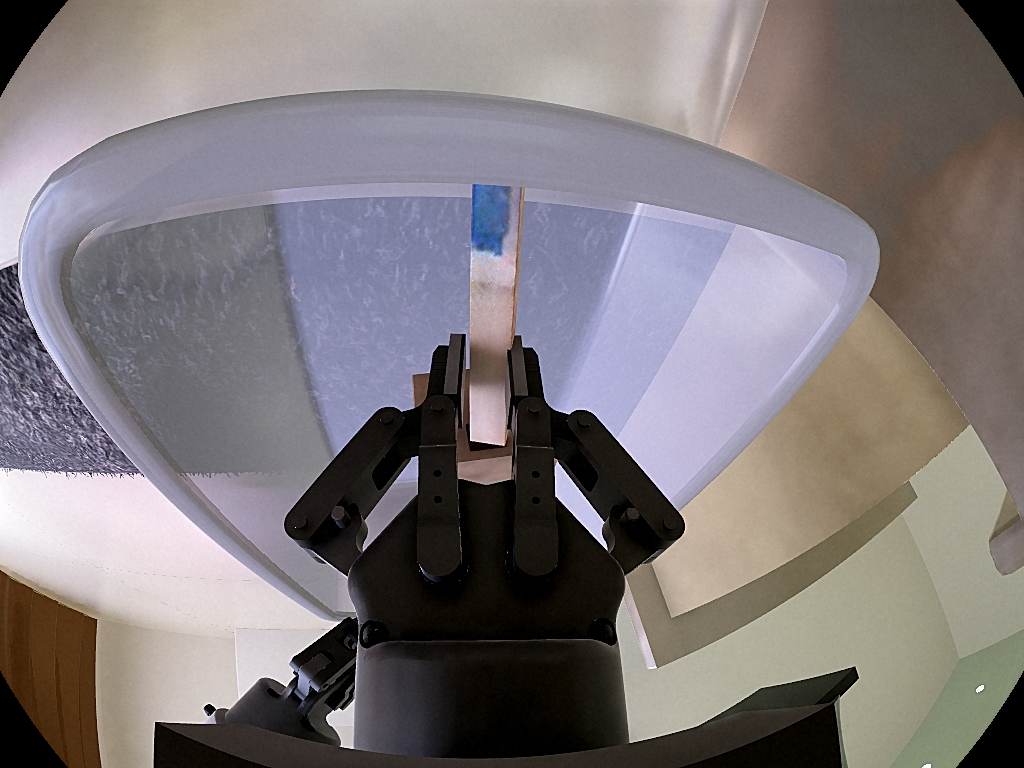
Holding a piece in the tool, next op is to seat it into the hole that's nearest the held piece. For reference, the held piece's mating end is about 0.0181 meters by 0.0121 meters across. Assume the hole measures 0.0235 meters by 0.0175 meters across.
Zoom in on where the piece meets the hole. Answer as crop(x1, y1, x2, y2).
crop(400, 340, 560, 500)
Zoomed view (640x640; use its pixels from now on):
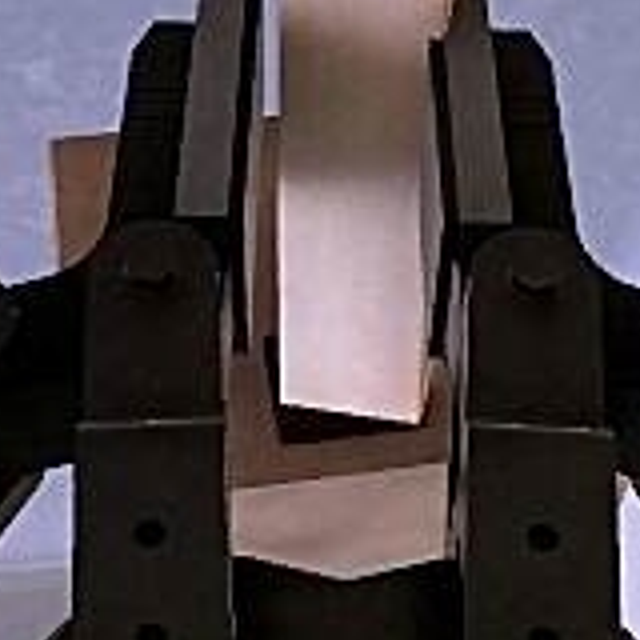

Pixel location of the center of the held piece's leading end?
[357, 384]

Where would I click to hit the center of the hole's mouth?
[358, 379]

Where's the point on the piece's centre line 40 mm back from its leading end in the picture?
[368, 119]

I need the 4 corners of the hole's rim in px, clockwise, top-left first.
[260, 335], [433, 314], [460, 423], [279, 447]

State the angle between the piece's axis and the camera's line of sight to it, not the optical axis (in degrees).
48 degrees

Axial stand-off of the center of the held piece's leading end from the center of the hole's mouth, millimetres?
3 mm

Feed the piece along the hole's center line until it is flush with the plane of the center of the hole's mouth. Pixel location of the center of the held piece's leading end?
[356, 397]

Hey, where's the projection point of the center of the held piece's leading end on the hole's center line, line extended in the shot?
[359, 366]

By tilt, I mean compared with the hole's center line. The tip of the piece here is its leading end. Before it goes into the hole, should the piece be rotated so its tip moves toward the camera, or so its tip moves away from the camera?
It should be rotated so its tip moves away from the camera.

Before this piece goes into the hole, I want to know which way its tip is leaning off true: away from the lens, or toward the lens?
Toward the lens

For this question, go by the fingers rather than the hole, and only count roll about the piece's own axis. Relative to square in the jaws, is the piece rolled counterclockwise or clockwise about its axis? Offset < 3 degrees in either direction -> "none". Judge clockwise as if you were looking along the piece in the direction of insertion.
clockwise

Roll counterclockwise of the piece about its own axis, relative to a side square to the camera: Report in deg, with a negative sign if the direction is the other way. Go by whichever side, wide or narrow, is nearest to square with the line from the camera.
-9

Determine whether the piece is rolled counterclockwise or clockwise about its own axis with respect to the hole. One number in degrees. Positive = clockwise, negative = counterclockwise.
+21

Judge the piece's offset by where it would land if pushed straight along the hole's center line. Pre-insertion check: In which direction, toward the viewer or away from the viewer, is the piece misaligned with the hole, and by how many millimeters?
Toward the viewer, 3 mm

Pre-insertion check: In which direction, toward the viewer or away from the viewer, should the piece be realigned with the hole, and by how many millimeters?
Away from the viewer, 3 mm
